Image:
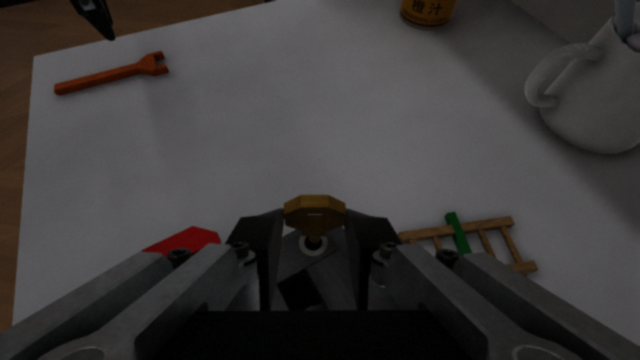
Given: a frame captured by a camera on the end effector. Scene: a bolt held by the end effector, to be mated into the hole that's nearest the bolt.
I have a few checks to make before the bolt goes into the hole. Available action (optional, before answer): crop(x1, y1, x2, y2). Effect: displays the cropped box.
crop(250, 170, 350, 270)
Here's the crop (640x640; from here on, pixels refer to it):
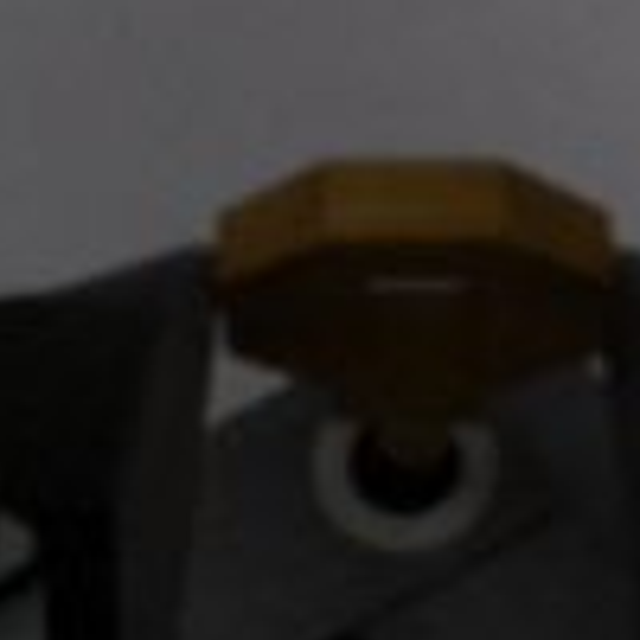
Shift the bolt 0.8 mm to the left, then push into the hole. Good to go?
Not yet. Tilt the bolt's upper end 3 degrees away from the viewer, pivoting on its lower end. Then make that move, and push it straight in.
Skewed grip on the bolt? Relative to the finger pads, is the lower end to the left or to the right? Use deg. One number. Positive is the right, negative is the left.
0
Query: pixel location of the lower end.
(414, 450)
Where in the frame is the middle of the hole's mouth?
(405, 462)
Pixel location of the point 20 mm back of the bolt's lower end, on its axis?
(414, 355)
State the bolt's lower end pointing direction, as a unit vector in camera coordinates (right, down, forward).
[-0.01, 0.50, 0.86]
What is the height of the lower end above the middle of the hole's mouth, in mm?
1.6
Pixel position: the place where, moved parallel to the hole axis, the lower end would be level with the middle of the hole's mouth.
(415, 457)
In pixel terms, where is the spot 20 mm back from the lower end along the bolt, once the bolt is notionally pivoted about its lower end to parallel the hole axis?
(409, 343)
